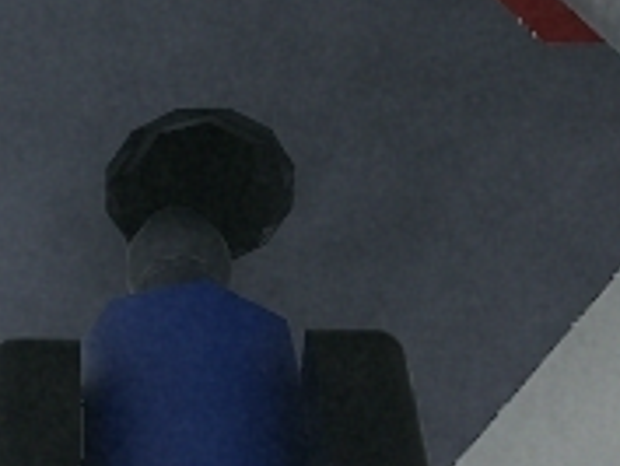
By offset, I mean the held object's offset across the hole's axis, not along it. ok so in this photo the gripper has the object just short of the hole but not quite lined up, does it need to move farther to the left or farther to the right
farther to the right

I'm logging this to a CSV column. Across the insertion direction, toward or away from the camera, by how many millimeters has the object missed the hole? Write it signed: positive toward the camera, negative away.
-2
